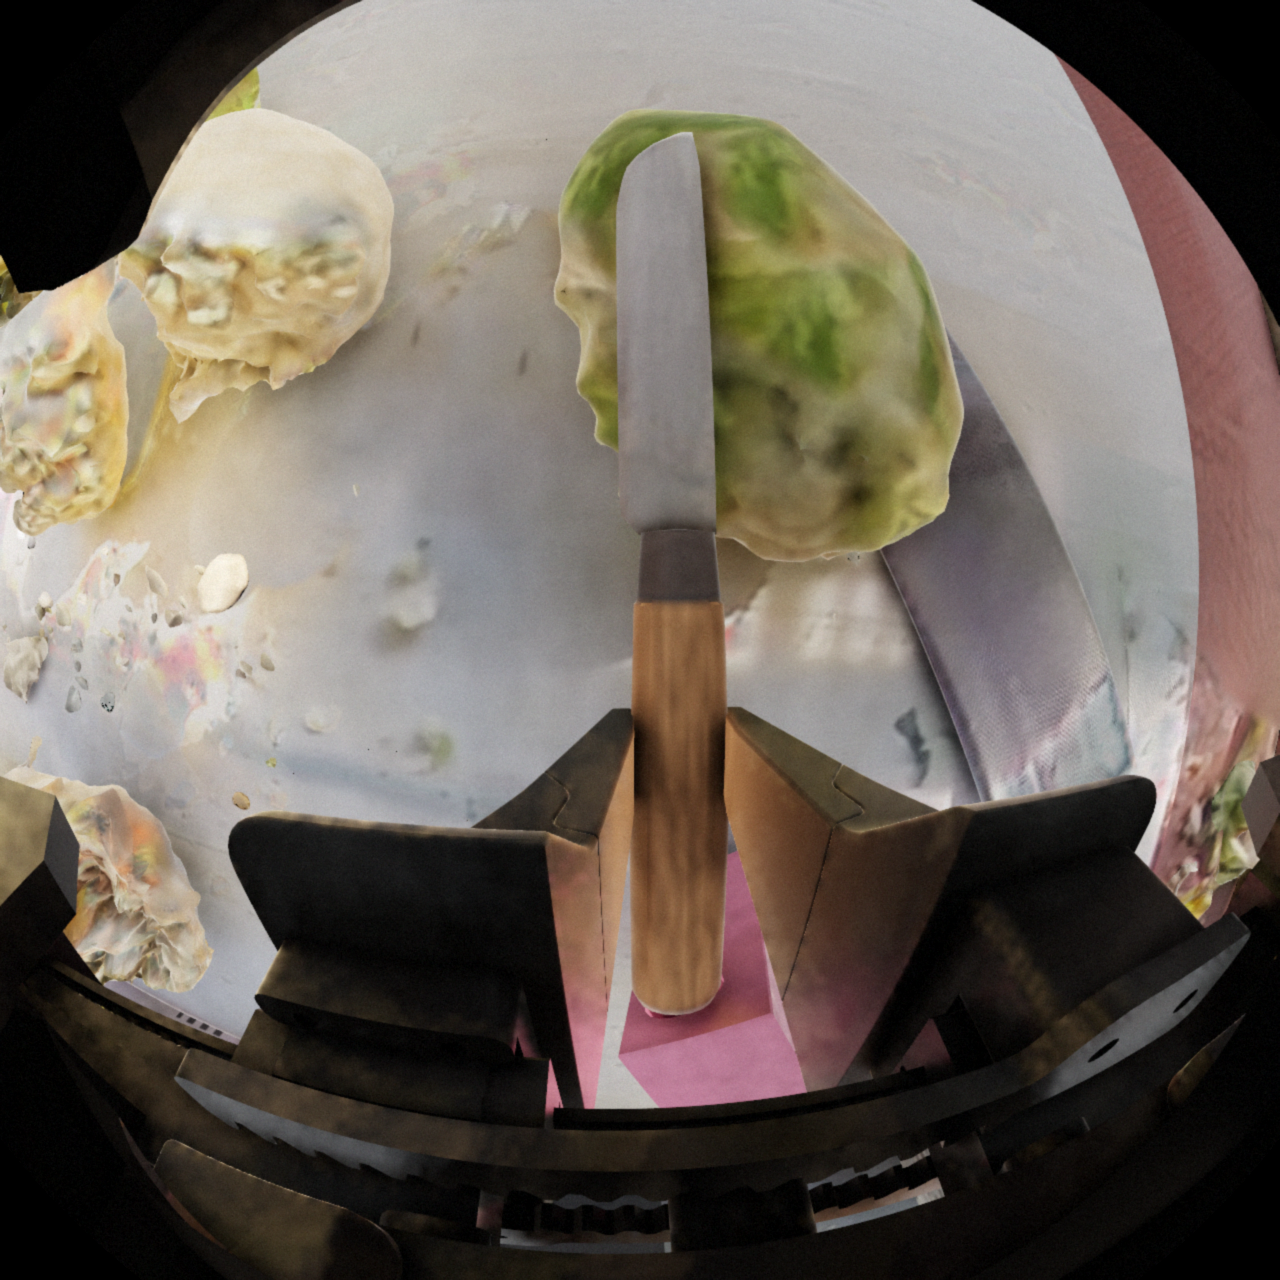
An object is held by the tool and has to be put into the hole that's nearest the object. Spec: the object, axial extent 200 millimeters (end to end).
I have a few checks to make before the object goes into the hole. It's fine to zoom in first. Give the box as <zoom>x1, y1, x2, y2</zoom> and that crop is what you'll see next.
<zoom>380, 720, 840, 1180</zoom>
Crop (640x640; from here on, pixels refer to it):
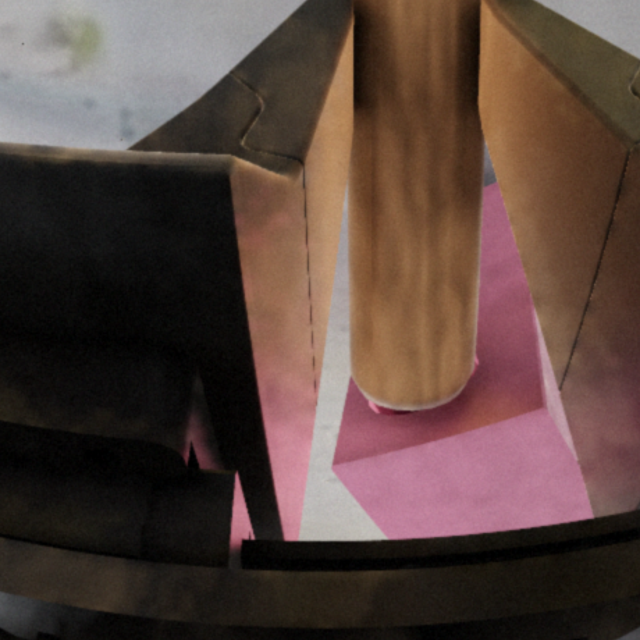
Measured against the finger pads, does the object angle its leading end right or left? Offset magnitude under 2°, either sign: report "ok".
ok
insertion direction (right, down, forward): [0.44, 0.90, 0.04]
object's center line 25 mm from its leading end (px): [413, 283]
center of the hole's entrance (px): [422, 380]
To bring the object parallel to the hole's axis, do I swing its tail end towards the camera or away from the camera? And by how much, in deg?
13.7° away
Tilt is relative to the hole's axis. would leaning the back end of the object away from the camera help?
yes
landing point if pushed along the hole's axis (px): [422, 404]
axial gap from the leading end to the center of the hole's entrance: 4.7 mm
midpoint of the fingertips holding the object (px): [400, 18]
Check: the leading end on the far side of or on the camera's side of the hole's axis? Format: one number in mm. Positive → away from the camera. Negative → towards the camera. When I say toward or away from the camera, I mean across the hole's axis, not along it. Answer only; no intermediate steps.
-6.5
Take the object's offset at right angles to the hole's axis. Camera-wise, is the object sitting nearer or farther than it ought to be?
nearer
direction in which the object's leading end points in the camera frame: [0.02, 0.99, 0.15]
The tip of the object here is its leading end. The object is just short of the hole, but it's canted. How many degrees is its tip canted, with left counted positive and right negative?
+22.0°
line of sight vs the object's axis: 44.3°
